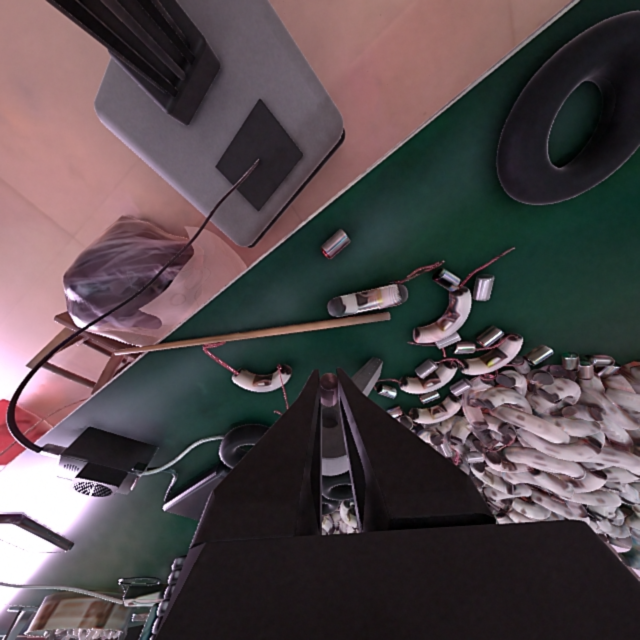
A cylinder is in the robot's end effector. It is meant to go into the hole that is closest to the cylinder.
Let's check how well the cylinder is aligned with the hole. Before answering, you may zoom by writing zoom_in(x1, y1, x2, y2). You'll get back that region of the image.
zoom_in(260, 340, 390, 470)
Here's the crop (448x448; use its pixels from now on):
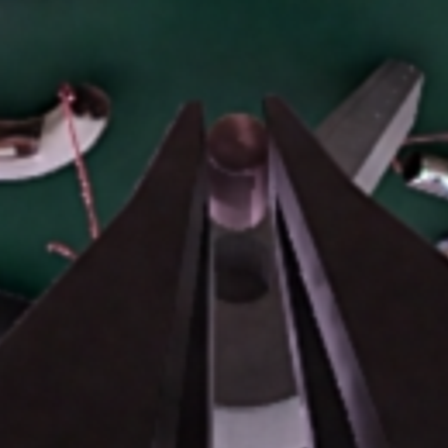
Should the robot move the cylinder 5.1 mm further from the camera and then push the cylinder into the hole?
No. Tilt the cylinder's rear end 10° further from the camera, pivoting on its leading end. Then make that move, and slide it straight in.
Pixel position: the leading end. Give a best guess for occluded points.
(236, 200)
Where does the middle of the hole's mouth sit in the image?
(237, 267)
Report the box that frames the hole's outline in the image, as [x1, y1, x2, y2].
[198, 233, 275, 304]
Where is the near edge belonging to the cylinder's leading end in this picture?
(235, 230)
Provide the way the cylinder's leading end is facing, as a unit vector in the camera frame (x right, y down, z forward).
[0.00, 0.77, 0.64]
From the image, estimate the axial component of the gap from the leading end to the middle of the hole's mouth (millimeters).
26.2
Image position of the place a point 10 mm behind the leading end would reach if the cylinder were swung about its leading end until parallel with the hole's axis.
(237, 160)
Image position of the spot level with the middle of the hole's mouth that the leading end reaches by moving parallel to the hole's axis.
(233, 290)
